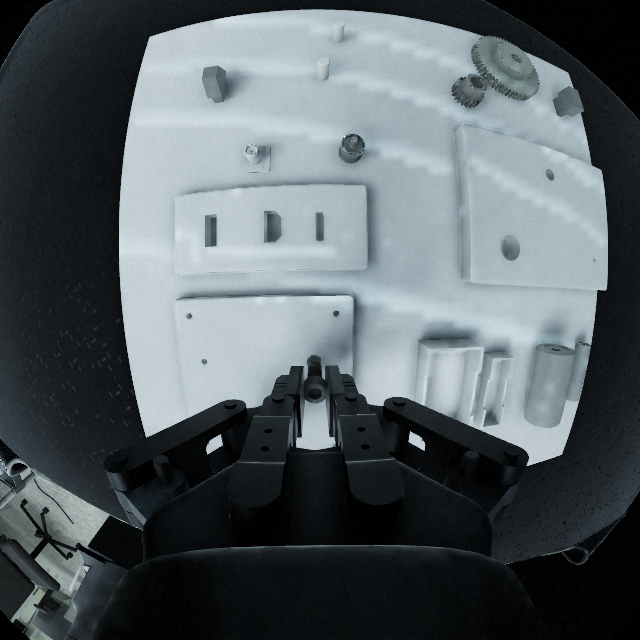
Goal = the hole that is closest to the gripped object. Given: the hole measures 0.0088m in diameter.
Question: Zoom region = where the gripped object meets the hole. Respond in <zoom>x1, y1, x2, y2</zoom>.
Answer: <zoom>260, 340, 360, 440</zoom>
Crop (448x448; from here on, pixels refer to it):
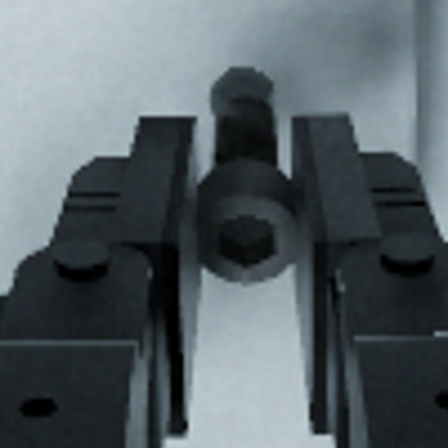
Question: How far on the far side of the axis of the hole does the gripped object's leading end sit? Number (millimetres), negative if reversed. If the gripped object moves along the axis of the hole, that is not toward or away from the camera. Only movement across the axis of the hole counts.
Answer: 2.0
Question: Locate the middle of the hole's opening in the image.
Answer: (243, 99)
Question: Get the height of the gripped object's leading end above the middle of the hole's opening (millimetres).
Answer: 3.3 mm
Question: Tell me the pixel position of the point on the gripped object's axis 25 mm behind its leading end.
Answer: (246, 225)
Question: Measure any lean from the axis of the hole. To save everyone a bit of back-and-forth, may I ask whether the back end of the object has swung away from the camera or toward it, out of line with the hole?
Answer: Away
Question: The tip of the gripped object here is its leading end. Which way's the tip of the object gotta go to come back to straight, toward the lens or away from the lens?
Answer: Away
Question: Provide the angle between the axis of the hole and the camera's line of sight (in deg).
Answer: 18°
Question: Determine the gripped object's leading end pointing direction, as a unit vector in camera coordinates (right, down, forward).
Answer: [-0.02, -0.34, 0.94]
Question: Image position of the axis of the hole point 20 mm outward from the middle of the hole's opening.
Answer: (242, 151)
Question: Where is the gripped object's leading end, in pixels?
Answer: (245, 121)
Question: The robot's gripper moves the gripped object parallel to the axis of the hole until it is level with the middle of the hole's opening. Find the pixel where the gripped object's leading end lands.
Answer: (245, 113)
